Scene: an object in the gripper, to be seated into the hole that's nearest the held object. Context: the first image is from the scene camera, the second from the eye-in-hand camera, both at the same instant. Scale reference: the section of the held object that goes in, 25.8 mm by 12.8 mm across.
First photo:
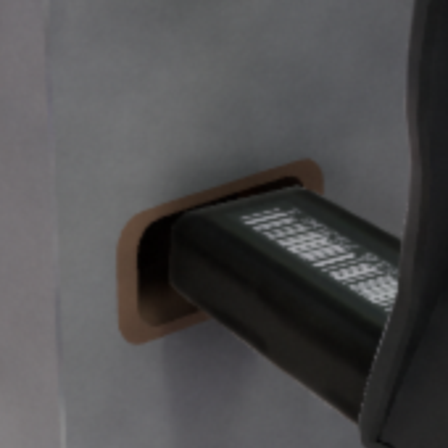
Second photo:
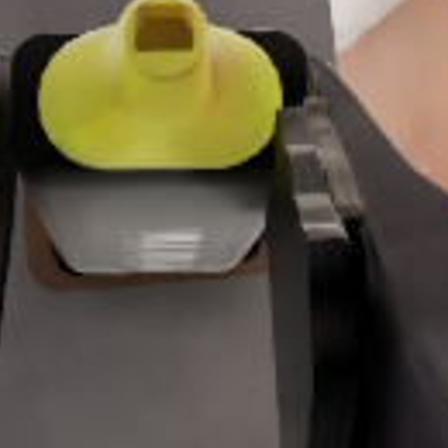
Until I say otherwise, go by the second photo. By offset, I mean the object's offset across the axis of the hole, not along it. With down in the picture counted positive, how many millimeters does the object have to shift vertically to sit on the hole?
-3.4 mm
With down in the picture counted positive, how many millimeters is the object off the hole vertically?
3.4 mm
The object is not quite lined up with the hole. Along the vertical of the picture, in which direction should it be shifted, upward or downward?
Upward
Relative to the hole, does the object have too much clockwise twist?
Yes.
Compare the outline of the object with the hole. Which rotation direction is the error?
Clockwise
